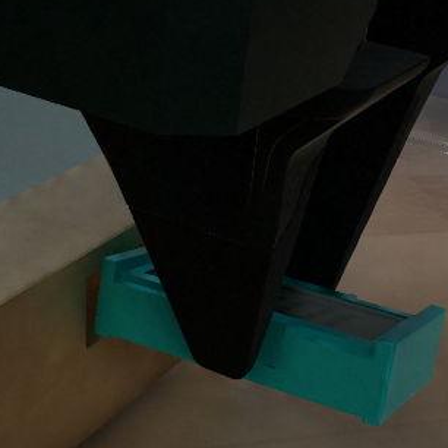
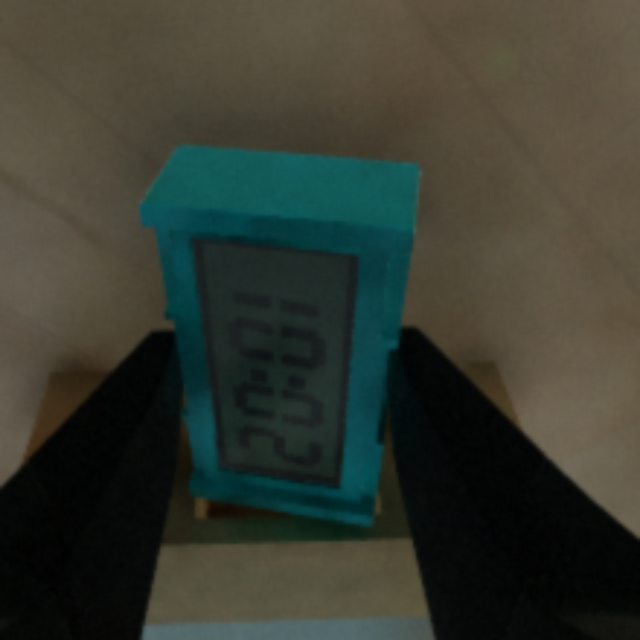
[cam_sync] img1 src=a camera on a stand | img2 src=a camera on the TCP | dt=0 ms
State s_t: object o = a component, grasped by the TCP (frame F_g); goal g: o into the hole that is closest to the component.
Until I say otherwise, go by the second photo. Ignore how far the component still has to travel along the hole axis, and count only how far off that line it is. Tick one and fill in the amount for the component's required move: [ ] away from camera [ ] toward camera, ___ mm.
Away from camera, 0.9 mm
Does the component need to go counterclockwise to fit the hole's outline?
Yes
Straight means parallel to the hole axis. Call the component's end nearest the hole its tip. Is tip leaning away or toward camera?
away
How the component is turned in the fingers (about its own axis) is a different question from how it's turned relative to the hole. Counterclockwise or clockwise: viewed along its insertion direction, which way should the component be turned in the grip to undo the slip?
It should be turned counterclockwise in the grip.
